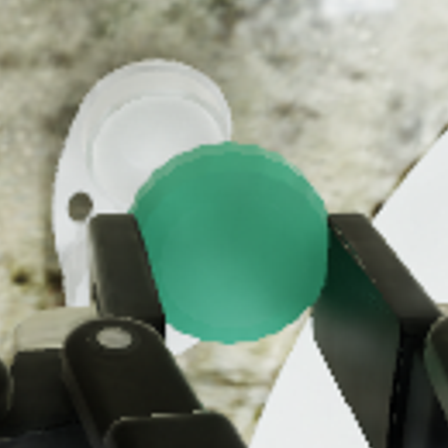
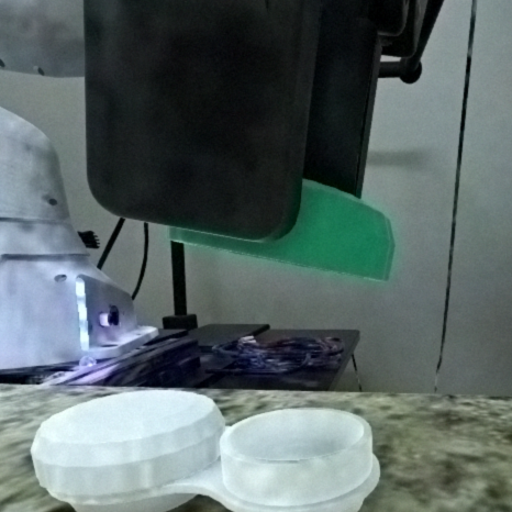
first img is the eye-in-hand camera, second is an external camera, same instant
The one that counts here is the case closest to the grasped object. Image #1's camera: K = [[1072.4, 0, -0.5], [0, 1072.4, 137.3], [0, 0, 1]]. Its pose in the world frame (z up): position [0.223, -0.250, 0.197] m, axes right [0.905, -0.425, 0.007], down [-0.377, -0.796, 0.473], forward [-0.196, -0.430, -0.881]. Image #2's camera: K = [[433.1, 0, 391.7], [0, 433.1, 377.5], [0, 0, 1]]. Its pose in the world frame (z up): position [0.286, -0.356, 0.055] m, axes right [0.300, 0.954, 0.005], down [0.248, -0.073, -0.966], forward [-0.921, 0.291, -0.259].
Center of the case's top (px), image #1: [158, 154]
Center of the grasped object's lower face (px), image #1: [224, 235]
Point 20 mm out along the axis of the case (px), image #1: [174, 212]
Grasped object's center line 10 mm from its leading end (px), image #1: [232, 262]
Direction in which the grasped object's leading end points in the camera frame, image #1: [0.07, -0.31, 0.95]
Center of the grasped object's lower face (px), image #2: [284, 262]
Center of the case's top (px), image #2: [298, 430]
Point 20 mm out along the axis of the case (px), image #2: [292, 321]
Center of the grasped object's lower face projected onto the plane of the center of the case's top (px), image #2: [295, 445]
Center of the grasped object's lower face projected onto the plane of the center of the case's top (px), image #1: [193, 145]

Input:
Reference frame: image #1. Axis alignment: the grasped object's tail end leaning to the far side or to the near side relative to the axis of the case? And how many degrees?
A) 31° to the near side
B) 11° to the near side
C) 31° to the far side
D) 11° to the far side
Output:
B

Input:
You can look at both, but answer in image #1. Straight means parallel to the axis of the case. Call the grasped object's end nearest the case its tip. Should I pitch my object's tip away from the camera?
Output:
No.

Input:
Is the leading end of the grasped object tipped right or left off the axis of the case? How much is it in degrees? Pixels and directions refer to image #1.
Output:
1° right

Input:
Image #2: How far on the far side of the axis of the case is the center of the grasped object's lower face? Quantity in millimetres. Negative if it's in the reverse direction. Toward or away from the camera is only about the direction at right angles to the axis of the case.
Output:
-6.5

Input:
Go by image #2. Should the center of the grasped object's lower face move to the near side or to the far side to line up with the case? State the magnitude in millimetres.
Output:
6.5 mm to the far side
